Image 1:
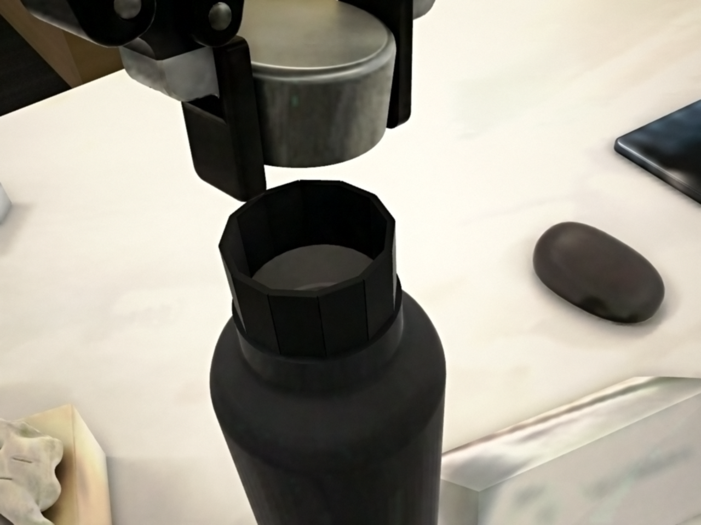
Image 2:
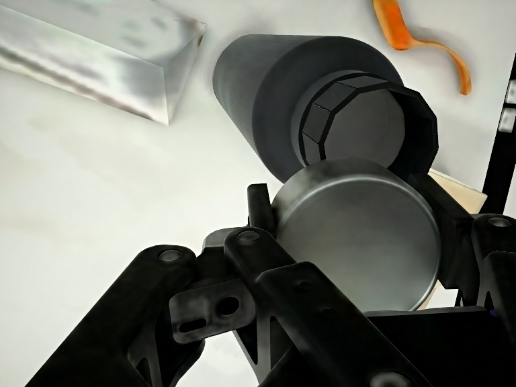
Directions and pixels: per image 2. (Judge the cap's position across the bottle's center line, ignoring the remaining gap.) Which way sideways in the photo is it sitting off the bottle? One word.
left
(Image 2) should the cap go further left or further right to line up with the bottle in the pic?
further right
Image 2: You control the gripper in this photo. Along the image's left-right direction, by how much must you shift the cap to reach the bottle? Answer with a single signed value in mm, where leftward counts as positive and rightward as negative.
-17.6 mm
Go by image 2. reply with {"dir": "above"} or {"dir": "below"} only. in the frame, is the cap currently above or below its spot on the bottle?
{"dir": "below"}
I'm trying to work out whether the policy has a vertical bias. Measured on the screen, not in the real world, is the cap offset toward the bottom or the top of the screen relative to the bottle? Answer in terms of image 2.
Bottom
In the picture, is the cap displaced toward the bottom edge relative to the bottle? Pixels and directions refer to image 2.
Yes
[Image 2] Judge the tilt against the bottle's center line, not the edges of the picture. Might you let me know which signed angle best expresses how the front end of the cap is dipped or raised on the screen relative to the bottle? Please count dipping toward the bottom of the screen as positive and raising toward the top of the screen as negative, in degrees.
+3.1°
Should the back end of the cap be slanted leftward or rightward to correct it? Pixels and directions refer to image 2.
It should be slanted rightward.
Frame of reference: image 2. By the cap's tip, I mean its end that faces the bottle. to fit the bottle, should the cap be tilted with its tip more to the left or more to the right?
left
